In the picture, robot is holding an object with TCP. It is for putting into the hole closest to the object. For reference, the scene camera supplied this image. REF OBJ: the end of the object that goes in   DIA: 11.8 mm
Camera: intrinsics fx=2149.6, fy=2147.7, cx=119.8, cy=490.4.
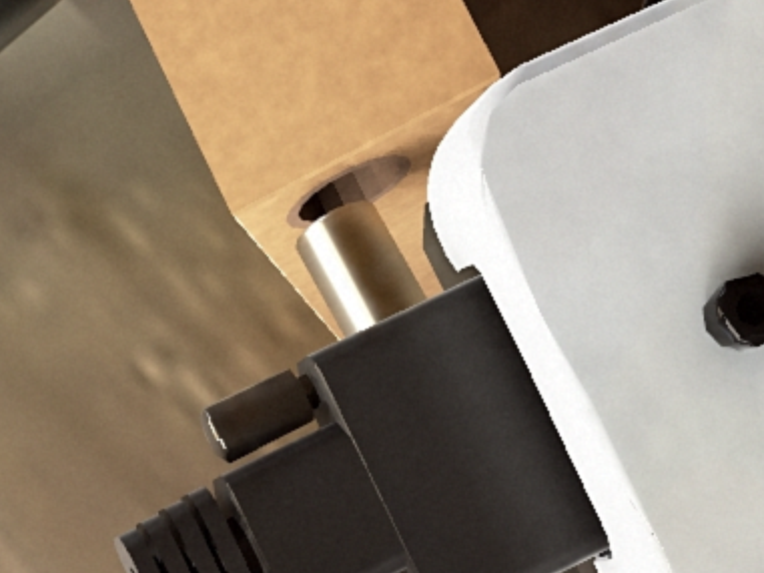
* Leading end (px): [333, 224]
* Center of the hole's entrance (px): [348, 192]
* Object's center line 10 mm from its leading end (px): [368, 287]
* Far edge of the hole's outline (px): [355, 207]
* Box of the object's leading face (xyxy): [293, 198, 374, 250]
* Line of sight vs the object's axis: 71 degrees
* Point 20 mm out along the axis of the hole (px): [411, 319]
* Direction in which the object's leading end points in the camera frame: [-0.43, -0.86, 0.27]
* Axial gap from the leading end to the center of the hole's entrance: 5.3 mm
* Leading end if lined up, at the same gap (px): [365, 225]
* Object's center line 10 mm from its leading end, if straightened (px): [365, 289]
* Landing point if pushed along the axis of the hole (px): [317, 190]

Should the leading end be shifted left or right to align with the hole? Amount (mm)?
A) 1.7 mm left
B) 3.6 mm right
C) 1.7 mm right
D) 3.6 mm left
B

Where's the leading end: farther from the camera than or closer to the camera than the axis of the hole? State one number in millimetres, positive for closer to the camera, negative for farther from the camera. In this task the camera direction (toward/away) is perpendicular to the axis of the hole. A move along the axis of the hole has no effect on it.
6.7

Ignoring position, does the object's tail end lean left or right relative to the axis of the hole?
Right
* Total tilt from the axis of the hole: 3 degrees
